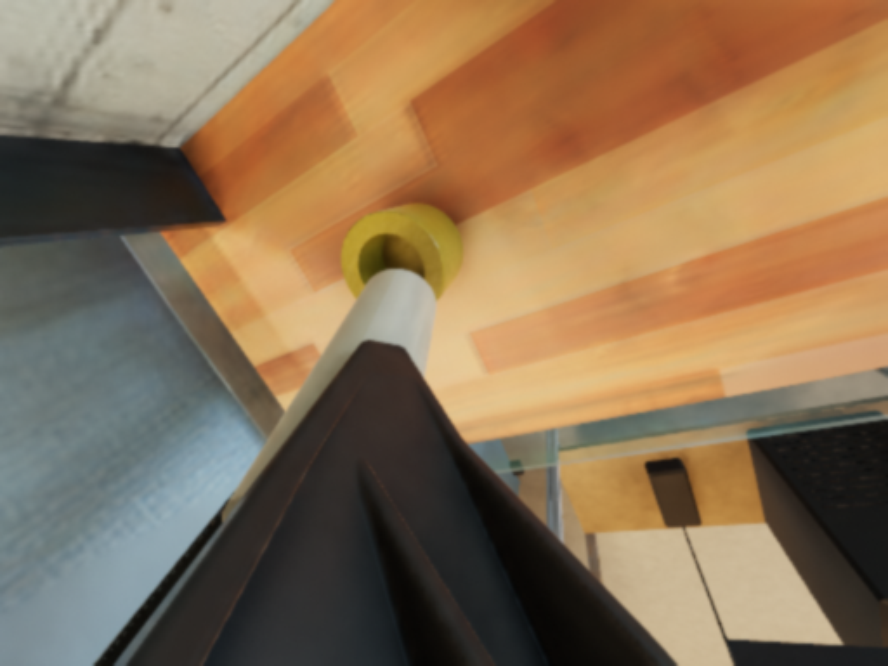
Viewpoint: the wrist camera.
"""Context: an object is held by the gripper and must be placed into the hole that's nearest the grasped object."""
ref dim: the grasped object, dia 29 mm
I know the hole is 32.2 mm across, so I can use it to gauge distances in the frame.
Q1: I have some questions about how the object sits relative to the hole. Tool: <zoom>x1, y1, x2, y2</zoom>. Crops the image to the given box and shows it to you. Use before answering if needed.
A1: <zoom>330, 150, 540, 360</zoom>
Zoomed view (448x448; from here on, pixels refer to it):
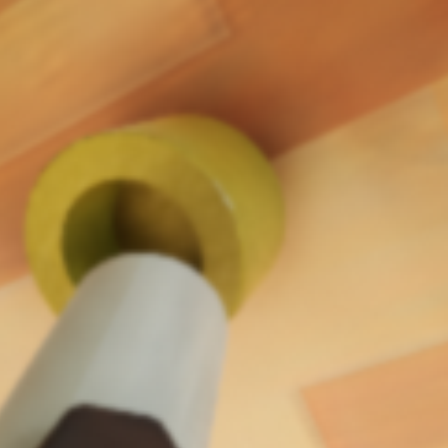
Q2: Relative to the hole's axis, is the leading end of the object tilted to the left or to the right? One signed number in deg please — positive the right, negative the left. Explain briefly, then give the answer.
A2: Leading end at [149, 327]
20 mm back along its center line: [127, 383]
If it were straight, that would be at [102, 369]
The difference has a component of 22.9 px to the right
At about 5.84 px/mm, that's 22.9 / 5.84 = 3.9 mm
Its rear end leans asin(3.9 / 20) = 11° that way, so its leading end points to the left
Final answer: -11
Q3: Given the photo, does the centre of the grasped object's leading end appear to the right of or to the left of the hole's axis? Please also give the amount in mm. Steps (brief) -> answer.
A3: Leading end at [149, 327], hole at [130, 255]
Gap along the axis ≈ 23.4 mm
Pushed straight in, it lands at [190, 289]
Its miss has a component of 58.7 px to the right
Scale that way ≈ 4.45 px/mm
Offset = 58.7 / 4.45 = 13.2 mm
Final answer: 13.2 mm right
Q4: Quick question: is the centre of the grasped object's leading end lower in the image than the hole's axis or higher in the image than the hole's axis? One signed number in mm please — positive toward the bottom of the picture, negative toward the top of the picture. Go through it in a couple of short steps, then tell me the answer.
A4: Leading end at [149, 327], hole at [130, 255]
Gap along the axis ≈ 23.4 mm
Pushed straight in, it lands at [190, 289]
Its miss has a component of 29.6 px toward the bottom of the picture
Scale that way ≈ 4.56 px/mm
Offset = 29.6 / 4.56 = 6.5 mm
Final answer: 6.5
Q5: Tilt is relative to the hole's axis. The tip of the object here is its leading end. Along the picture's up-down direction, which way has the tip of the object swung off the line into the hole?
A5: Upward
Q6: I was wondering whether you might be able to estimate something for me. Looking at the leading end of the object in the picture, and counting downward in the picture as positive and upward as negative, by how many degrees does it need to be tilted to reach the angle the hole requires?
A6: +6°
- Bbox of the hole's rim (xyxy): [61, 178, 202, 326]
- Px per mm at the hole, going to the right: 4.4
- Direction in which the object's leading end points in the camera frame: [0.06, -0.53, 0.85]
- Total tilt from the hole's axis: 13 degrees
